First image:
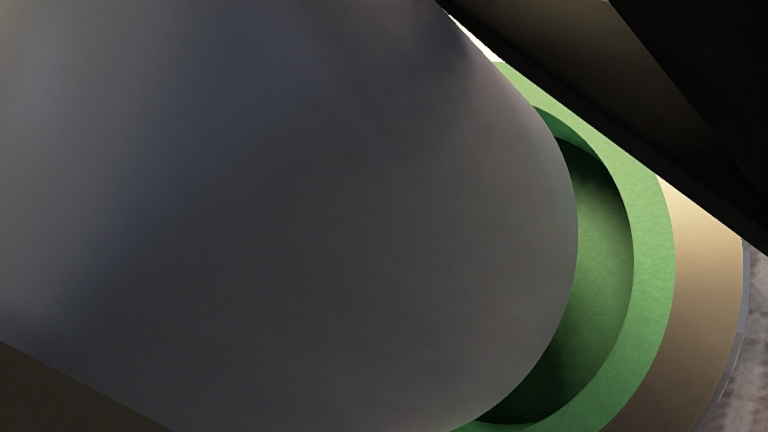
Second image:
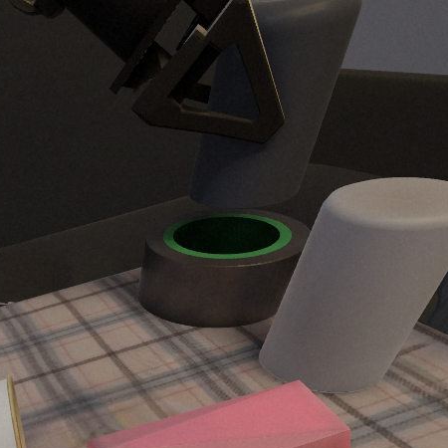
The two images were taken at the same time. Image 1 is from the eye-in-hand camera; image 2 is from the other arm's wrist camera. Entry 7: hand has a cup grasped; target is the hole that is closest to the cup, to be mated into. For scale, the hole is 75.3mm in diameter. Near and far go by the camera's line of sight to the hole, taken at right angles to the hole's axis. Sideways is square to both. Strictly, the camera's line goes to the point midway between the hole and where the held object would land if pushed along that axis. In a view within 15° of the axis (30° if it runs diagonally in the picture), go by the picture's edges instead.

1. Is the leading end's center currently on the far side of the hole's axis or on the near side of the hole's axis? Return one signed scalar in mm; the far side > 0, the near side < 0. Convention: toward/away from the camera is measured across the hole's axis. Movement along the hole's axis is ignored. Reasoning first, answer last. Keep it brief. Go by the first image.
The first image: leading end at (378, 238), hole at (453, 261)
The second image: leading end at (241, 190), hole at (224, 234)
Let g be the gap along the axis, d the offset away from the first image's camera, and s the offset downward in the first image
s ≈ -0.5 mm
In the first image it looks 14.3 mm out along the axis: 0.36 g + 0.93 d = 14.3
In the second image it looks 29.3 mm out along the axis: 0.94 g + 0.2 d + 0.29 s = 29.3
Solving: g = 30.6 mm, d = 3.5 mm
Answer: +3.5

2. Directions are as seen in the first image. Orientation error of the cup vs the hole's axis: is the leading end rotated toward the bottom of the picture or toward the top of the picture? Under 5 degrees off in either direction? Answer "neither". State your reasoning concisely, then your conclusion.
Leading end at (378, 238)
50 mm back along its center line: (206, 185)
If it were straight, that would be at (201, 190)
The difference has a component of 6.0 px toward the top of the picture
At about 8.03 px/mm, that's 6.0 / 8.03 = 0.7 mm
Its rear end leans asin(0.7 / 50) = 1° that way, so its leading end points toward the bottom of the picture
Answer: neither

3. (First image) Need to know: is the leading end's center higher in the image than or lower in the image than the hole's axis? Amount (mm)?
higher, 0.5 mm

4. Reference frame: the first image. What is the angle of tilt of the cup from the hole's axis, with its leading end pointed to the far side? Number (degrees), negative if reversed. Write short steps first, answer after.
Leading end at (378, 238)
50 mm back along its center line: (206, 185)
If it were straight, that would be at (201, 190)
The difference has a component of 3.3 px to the near side
At about 6.26 px/mm, that's 3.3 / 6.26 = 0.5 mm
Its rear end leans asin(0.5 / 50) = 1° that way, so its leading end points to the far side
Answer: +1
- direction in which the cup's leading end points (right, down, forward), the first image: [0.42, 0.16, 0.89]
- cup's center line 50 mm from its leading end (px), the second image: (264, 107)
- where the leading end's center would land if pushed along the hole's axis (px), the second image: (229, 233)
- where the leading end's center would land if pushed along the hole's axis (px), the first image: (440, 255)

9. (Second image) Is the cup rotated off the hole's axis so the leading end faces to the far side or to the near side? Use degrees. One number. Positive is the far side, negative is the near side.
+1
